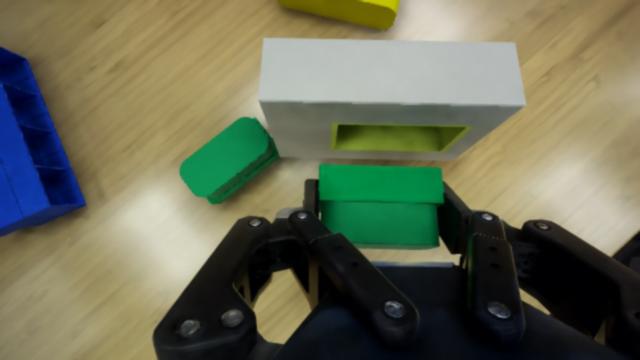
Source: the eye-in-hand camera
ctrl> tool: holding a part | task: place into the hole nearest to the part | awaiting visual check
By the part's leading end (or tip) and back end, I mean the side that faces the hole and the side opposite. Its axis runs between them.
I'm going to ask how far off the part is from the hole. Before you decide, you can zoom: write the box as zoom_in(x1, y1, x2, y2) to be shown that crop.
zoom_in(190, 0, 540, 350)
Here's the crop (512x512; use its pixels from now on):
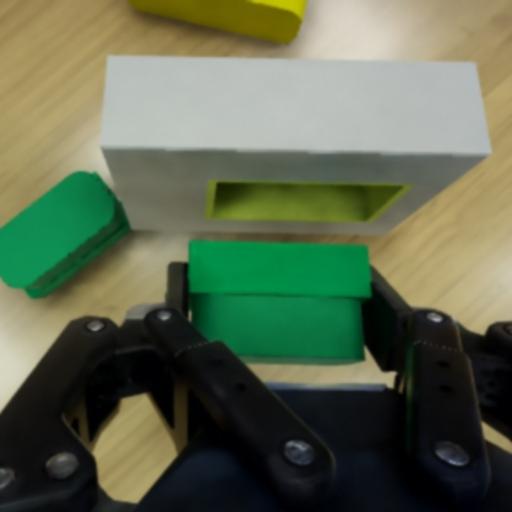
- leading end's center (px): (270, 256)
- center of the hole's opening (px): (298, 203)
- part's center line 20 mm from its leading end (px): (272, 308)
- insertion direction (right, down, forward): [0.02, -0.96, 0.27]
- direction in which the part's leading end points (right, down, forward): [0.03, -0.95, 0.31]
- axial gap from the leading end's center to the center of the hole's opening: 22 mm
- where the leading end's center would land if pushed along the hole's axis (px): (269, 203)
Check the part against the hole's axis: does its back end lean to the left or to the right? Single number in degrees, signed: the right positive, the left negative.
0
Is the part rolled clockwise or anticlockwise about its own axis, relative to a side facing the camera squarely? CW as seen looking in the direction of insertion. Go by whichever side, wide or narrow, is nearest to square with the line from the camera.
clockwise
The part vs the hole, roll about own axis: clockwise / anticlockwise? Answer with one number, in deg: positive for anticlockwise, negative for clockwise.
0
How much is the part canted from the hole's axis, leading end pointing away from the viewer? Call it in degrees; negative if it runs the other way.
2
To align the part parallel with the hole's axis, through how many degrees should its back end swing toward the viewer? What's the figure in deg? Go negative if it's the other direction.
-2
